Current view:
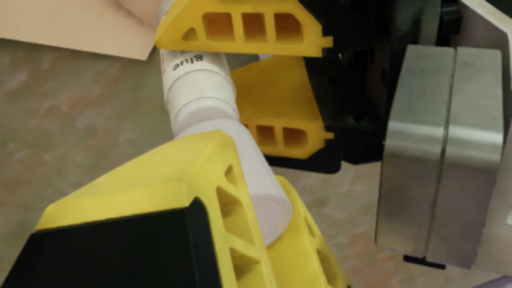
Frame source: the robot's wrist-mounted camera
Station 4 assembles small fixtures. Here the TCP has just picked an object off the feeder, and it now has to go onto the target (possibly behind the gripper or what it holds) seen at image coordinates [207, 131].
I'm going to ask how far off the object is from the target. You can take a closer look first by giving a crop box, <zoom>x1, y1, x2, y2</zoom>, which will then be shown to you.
<zoom>100, 10, 310, 220</zoom>
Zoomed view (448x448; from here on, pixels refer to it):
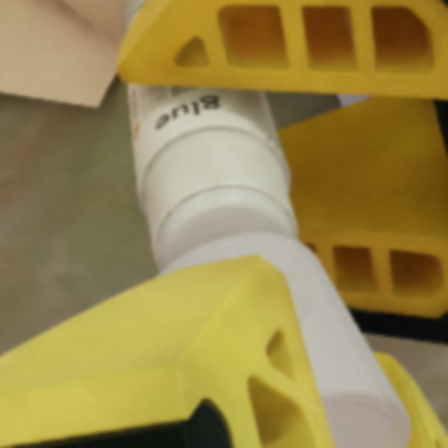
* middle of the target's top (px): (228, 258)
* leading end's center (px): (230, 307)
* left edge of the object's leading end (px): (133, 340)
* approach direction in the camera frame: [-0.19, -0.62, 0.76]
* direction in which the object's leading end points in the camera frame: [-0.38, -0.67, 0.63]
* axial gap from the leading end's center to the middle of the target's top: 22.3 mm
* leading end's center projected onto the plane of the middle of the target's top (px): (213, 209)
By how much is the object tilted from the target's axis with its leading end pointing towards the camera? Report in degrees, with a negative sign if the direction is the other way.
8
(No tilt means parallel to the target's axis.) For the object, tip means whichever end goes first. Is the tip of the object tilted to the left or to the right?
The tip is tilted to the left.
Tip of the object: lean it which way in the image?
Right
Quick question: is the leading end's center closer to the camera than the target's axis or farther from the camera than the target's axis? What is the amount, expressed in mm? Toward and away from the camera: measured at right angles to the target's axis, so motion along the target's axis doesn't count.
closer, 9.1 mm
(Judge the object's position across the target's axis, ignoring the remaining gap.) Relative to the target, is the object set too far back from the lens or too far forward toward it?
Too far forward toward the lens, 9.1 mm.
